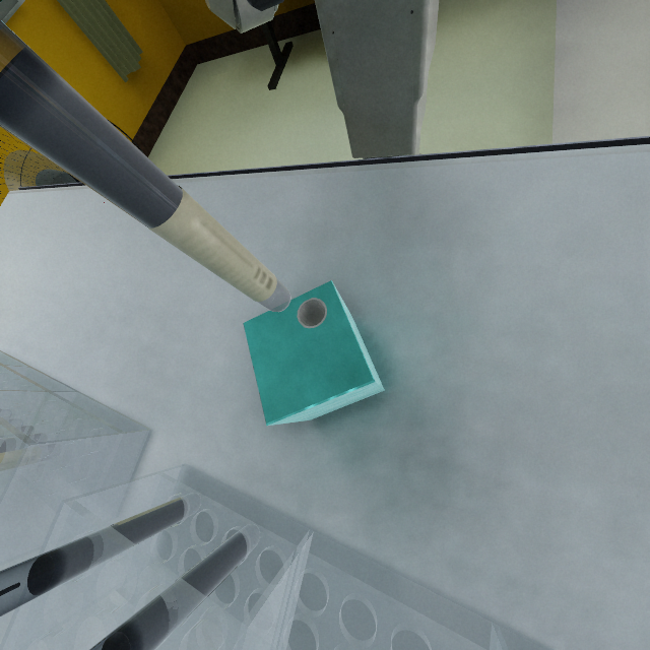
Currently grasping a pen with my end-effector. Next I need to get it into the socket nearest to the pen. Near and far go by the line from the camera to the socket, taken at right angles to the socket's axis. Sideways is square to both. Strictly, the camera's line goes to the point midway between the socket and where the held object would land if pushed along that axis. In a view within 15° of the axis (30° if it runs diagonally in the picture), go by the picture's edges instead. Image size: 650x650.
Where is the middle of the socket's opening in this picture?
(311, 312)
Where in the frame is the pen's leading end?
(281, 301)
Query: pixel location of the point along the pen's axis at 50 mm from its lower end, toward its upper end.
(126, 177)
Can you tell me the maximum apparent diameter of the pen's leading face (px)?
26 px
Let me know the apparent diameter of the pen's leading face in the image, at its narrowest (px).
20 px
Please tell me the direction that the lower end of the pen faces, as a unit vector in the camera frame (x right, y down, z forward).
[0.36, 0.33, 0.87]
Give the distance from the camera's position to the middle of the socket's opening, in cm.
9.4 cm
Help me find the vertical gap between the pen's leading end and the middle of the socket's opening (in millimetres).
11.9 mm
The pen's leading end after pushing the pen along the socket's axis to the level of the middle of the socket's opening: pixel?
(295, 313)
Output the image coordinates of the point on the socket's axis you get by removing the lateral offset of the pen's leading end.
(299, 300)
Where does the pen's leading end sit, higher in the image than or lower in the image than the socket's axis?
lower
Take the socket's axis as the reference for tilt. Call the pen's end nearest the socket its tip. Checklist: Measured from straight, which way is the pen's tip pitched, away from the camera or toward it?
The tip is pitched 5° toward the camera.
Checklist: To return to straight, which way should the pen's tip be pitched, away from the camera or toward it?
The tip should be pitched 5° away from the camera.
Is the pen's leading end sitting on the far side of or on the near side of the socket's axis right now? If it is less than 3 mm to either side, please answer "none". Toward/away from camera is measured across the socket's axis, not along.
far side
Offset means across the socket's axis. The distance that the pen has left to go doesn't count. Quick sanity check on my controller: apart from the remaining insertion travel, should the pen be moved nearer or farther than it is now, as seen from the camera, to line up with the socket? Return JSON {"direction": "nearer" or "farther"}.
{"direction": "nearer"}
